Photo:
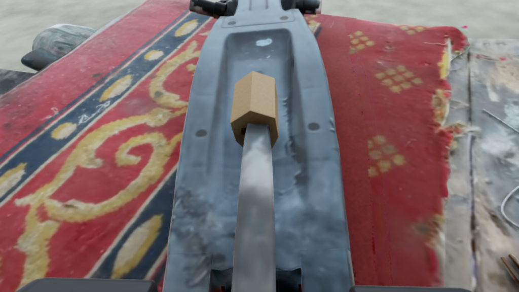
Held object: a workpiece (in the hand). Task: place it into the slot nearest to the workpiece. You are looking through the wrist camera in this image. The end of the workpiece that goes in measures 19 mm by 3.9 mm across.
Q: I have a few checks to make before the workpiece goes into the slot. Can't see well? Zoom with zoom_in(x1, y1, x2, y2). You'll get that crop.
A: zoom_in(200, 90, 320, 210)
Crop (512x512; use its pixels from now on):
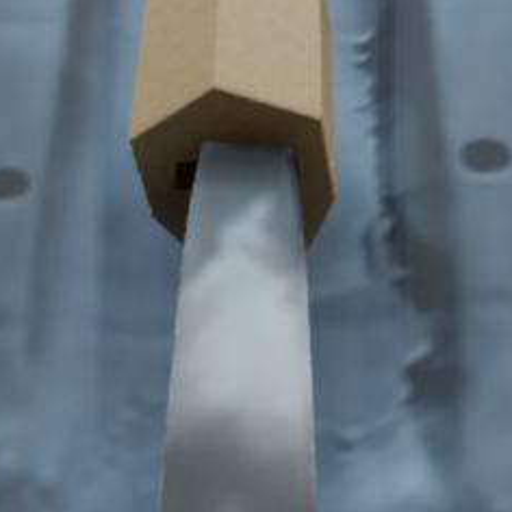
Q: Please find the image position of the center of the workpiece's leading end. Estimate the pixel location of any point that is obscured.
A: (247, 149)
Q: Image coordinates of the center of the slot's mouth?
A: (233, 170)
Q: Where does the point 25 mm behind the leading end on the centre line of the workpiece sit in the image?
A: (243, 272)
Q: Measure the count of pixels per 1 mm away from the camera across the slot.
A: 4.4
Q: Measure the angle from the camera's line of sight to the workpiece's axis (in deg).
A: 47.8
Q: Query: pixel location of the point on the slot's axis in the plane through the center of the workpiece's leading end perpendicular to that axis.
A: (233, 173)
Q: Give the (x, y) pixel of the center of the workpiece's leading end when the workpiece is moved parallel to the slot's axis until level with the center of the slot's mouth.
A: (247, 146)
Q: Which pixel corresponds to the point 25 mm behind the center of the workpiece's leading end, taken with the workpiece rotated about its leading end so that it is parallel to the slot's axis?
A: (243, 262)
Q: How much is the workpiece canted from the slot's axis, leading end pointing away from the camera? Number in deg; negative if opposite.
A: -5.3
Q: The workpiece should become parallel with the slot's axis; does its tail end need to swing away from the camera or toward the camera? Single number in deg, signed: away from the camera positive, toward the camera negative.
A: -5.3
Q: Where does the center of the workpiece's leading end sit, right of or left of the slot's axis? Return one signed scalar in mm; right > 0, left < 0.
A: 2
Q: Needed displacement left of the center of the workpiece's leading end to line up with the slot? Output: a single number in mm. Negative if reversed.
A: 2
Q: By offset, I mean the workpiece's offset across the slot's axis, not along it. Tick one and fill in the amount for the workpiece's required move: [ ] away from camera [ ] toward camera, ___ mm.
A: Away from camera, 6 mm
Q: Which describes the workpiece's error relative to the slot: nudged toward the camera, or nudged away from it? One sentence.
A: It's nudged toward the camera.
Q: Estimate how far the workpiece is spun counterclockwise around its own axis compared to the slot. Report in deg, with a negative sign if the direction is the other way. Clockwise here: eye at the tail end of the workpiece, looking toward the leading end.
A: -15.7
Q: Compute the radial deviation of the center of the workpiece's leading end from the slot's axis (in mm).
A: 6
